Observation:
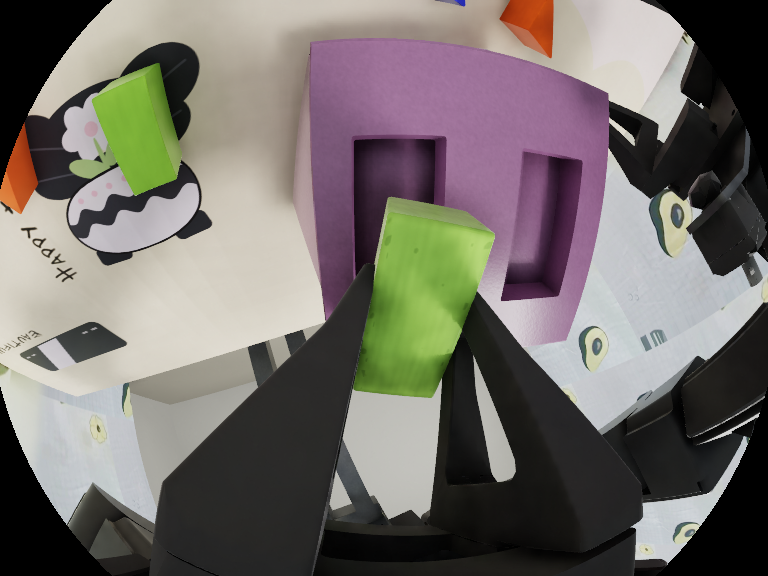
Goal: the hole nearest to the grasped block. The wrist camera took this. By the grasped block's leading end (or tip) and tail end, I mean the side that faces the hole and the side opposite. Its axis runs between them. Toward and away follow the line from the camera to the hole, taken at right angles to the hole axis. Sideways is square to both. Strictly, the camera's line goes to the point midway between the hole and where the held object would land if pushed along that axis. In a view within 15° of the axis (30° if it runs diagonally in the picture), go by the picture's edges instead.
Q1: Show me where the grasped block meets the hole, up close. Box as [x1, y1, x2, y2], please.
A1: [220, 130, 620, 530]
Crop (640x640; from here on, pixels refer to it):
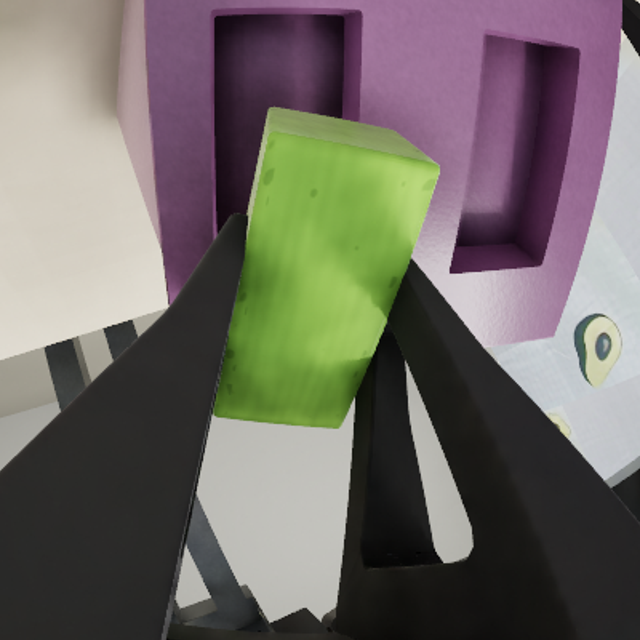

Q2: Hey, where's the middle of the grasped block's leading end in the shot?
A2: (301, 245)

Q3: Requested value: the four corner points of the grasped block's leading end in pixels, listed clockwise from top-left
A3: (264, 102), (396, 130), (327, 353), (223, 339)

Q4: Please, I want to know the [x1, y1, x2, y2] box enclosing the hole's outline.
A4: [204, 7, 362, 284]

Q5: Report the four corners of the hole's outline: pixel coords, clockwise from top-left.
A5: (204, 7), (362, 10), (347, 279), (216, 284)

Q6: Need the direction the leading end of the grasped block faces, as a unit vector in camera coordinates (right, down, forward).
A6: [0.01, -0.46, 0.89]

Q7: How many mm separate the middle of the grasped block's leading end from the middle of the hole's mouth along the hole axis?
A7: Hard to tell when looking along the axis: about 0 to 9 mm. A look from the side would settle it.

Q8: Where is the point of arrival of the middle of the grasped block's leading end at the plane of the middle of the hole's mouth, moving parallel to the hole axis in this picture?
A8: (297, 232)

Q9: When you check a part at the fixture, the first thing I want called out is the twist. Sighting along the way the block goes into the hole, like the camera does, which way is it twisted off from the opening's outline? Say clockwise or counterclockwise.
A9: clockwise

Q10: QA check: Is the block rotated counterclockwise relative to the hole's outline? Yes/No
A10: No

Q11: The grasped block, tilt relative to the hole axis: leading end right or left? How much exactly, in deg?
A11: right, 4.4°

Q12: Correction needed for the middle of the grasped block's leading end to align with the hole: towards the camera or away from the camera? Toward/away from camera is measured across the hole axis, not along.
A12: towards

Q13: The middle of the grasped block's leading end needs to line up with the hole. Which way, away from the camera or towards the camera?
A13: towards

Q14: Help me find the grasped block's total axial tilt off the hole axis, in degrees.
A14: 4.4°
